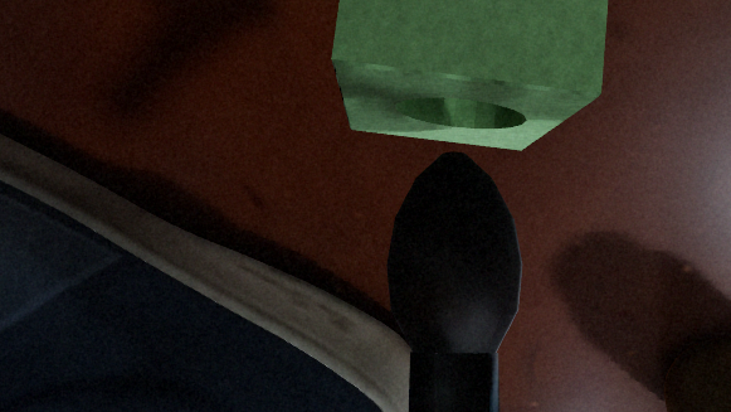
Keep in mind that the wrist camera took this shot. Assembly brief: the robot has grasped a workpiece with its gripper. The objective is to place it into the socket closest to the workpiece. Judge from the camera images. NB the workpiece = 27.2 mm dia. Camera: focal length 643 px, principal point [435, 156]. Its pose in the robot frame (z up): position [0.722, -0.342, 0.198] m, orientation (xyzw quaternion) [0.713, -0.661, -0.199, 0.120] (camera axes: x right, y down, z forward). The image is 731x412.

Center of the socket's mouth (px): [460, 114]
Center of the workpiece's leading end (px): [453, 155]
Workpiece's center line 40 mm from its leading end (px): [454, 354]
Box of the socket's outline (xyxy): [395, 97, 526, 128]
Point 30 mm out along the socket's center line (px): [445, 257]
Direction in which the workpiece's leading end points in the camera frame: [0.01, -0.96, 0.28]
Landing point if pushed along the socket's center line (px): [458, 114]
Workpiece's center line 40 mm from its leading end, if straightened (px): [433, 351]
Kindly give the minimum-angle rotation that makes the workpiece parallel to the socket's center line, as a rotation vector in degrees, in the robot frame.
[-4, -7, -5]
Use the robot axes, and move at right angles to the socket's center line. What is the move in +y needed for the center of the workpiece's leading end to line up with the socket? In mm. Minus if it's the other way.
-0.4
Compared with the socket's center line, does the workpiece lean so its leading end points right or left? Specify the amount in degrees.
Left, 5.9 deg
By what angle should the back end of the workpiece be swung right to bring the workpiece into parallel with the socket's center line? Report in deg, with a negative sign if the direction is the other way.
-5.9
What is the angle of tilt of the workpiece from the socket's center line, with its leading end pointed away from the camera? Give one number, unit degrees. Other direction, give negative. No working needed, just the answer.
+7.6
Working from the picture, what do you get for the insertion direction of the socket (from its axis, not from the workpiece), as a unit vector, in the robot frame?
[0.82, 0.00, -0.57]
